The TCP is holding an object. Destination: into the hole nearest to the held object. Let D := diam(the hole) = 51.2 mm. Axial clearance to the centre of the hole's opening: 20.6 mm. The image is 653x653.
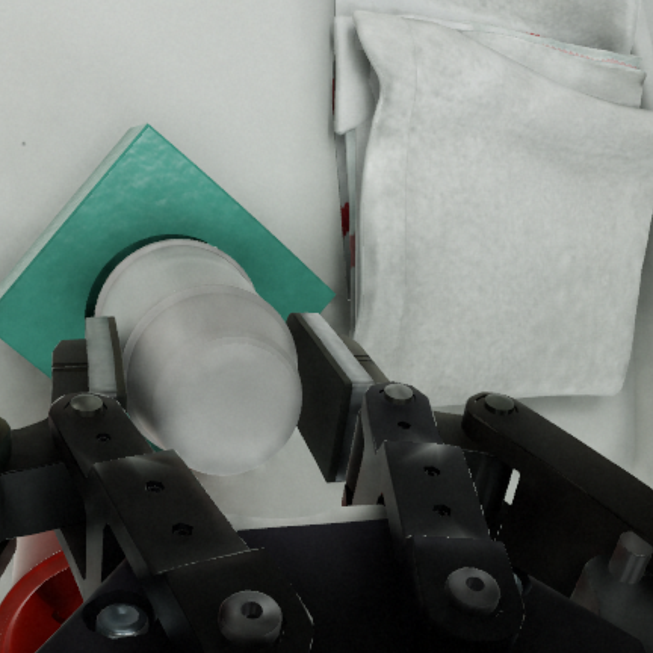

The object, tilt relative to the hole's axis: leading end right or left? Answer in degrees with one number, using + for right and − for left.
1
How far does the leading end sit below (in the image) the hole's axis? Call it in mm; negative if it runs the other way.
-3.9
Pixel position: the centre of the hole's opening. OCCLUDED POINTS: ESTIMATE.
(169, 319)
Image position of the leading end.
(177, 322)
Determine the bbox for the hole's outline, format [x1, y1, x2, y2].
[85, 234, 252, 400]
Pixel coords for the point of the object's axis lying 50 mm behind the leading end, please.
(211, 376)
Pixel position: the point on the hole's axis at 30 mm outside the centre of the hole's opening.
(187, 344)
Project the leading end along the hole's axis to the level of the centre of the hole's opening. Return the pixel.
(166, 306)
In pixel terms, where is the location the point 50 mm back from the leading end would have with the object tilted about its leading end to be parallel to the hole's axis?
(215, 375)
